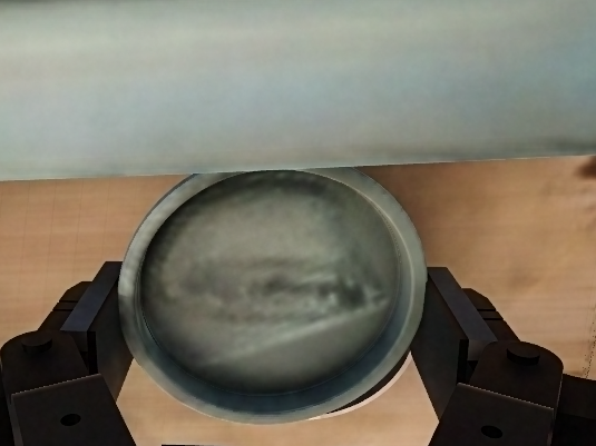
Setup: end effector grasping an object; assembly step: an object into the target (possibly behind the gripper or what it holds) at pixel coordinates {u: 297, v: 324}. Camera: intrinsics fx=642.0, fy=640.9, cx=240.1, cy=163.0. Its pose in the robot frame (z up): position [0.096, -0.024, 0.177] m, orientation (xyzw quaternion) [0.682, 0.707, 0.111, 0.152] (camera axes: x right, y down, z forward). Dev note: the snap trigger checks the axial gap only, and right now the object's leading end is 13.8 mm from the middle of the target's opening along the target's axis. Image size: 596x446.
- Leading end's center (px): (270, 280)
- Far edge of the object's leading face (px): (271, 384)
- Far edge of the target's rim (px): (296, 417)
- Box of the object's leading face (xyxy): [143, 161, 395, 385]
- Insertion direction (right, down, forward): [0.06, -0.36, 0.93]
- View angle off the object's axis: 30.9°
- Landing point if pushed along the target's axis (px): (271, 250)
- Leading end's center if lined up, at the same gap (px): (298, 359)
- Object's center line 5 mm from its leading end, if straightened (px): (270, 292)

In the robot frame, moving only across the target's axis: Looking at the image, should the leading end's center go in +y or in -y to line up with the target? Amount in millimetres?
7 mm +y

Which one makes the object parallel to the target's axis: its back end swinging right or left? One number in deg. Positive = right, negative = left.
-7.5

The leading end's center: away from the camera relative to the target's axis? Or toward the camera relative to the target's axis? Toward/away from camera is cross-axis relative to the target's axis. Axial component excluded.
Toward

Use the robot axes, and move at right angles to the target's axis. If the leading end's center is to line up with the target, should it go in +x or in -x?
+x

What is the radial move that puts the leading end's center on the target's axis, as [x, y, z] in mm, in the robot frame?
[21.0, 7.4, 0.0]

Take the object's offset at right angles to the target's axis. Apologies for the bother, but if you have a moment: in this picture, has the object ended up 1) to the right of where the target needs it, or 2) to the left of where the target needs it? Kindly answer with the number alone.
2

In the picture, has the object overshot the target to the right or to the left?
It has overshot to the left.

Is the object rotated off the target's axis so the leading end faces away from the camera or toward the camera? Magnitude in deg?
1.4° away

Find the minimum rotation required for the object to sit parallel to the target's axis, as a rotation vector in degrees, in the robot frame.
[7, 2, 0]
